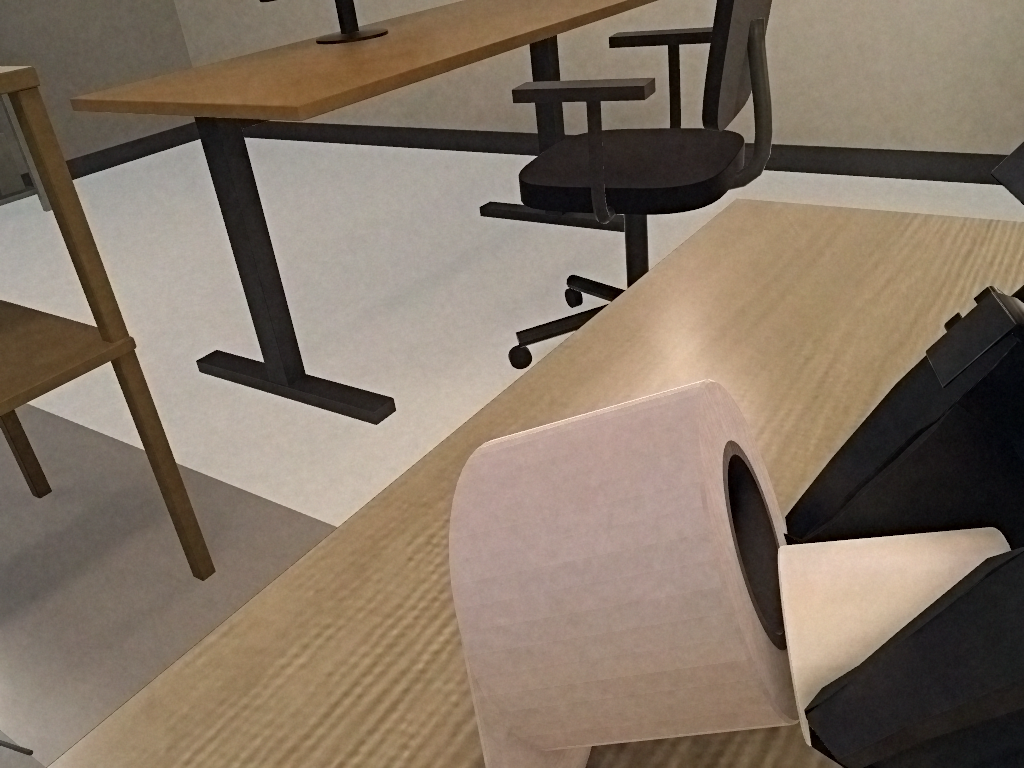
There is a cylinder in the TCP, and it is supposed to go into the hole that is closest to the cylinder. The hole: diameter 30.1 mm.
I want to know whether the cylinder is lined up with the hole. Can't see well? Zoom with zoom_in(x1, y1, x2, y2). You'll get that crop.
zoom_in(554, 298, 1024, 768)
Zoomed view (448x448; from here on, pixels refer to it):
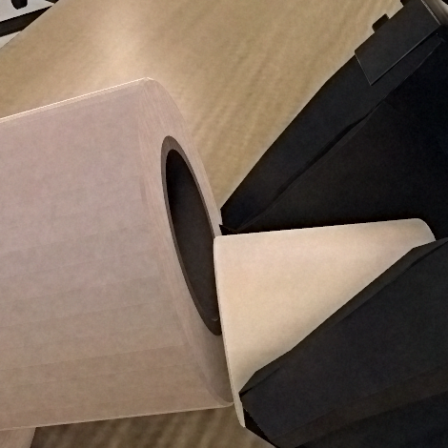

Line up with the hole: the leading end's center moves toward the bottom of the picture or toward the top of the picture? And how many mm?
up, 16 mm

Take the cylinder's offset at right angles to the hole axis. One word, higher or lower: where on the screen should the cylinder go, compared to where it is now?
higher

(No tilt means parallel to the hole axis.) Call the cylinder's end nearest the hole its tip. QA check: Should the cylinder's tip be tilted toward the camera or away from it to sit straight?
The tip should be tilted 7° away from the camera.

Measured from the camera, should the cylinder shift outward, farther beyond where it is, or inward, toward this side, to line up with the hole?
Outward

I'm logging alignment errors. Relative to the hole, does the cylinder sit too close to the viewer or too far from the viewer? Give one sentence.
It sits too close to the viewer.
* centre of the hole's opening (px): (194, 232)
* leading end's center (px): (227, 328)
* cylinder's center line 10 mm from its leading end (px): (294, 325)
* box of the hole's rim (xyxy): [165, 149, 221, 320]
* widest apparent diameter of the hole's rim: 177 px
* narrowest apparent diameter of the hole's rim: 35 px
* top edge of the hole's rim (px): (174, 149)
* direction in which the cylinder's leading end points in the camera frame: [-0.93, 0.15, 0.32]
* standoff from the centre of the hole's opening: 3 mm
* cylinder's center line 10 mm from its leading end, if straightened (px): (292, 319)
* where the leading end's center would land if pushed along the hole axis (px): (207, 331)
